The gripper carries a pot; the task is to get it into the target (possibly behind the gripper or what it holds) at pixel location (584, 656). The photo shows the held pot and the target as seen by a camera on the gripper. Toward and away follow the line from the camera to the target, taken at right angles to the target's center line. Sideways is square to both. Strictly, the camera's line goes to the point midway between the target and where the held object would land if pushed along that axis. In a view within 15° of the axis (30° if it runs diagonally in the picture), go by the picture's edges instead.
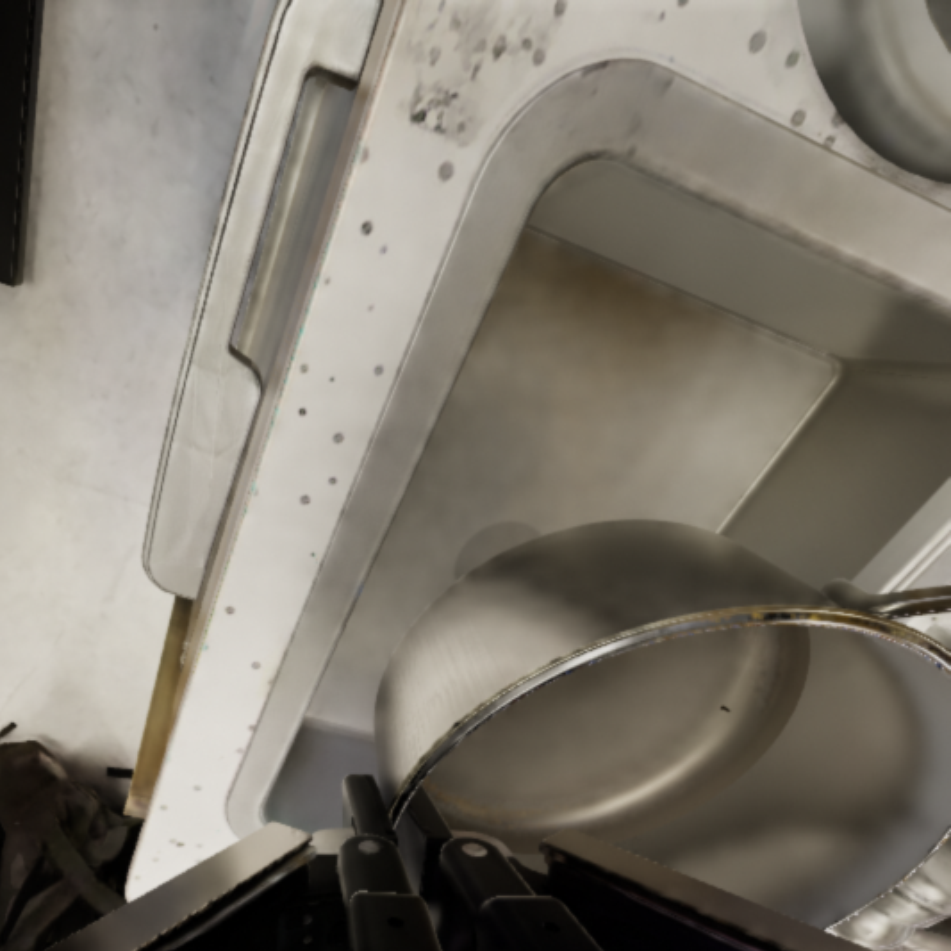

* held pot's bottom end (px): (561, 690)
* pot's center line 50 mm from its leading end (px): (634, 814)
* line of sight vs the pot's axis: 44°
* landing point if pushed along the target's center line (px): (541, 658)
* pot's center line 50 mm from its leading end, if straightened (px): (638, 811)
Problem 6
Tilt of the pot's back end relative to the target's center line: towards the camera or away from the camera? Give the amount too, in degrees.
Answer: 0°
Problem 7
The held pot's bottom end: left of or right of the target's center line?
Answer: left
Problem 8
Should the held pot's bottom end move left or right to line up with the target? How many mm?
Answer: right, 11.2 mm
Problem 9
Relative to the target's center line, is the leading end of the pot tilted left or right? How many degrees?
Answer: right, 1°
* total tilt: 1°
